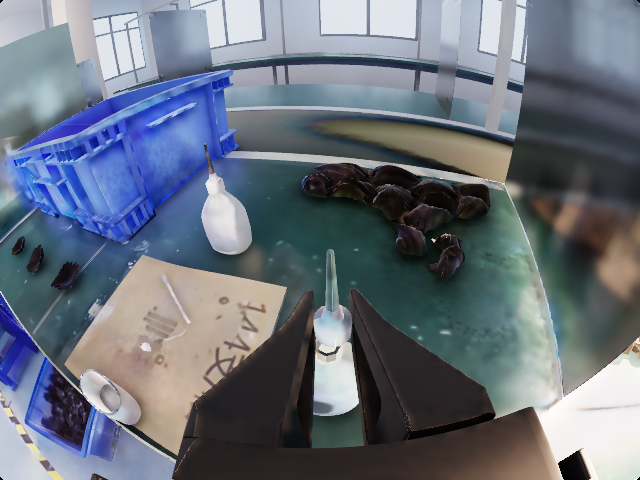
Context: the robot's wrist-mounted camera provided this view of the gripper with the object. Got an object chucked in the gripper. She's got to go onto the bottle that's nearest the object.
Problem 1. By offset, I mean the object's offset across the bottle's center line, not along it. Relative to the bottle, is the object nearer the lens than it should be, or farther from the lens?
Farther

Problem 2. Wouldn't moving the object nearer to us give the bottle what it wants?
Yes

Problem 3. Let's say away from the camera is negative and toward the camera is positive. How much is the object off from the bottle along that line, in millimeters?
-2.6 mm

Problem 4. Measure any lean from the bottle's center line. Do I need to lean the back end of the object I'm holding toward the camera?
Yes.

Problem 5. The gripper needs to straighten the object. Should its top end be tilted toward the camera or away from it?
toward

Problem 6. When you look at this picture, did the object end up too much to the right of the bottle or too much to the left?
right

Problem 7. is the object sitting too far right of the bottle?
yes

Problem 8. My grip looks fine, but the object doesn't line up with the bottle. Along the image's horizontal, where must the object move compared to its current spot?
To the left of it.
